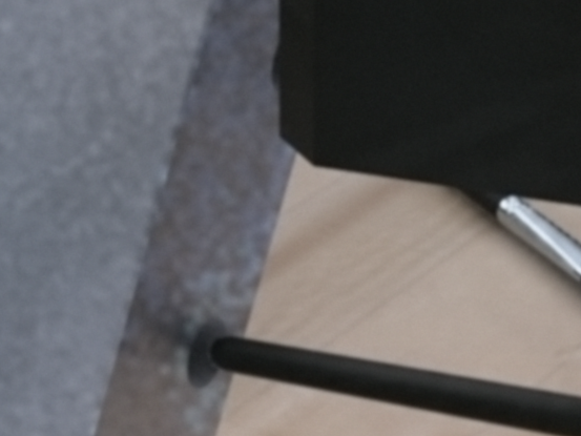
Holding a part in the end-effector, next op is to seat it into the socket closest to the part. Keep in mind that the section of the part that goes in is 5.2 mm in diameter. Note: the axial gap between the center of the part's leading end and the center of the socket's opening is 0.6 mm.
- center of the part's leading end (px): (211, 350)
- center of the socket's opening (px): (207, 353)
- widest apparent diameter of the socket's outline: 75 px
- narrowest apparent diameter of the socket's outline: 34 px
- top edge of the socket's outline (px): (218, 317)
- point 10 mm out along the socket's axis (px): (271, 374)
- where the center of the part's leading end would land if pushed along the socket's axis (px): (207, 349)
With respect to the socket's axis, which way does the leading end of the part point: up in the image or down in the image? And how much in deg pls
down, 7°
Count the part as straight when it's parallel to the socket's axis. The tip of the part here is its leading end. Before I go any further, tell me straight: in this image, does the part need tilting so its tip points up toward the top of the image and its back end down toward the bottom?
Yes
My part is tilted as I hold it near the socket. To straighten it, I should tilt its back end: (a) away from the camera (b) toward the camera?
b
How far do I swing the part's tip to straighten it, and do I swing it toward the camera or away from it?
7°, away from the camera
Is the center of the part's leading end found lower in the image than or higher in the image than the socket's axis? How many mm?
higher, 0.5 mm
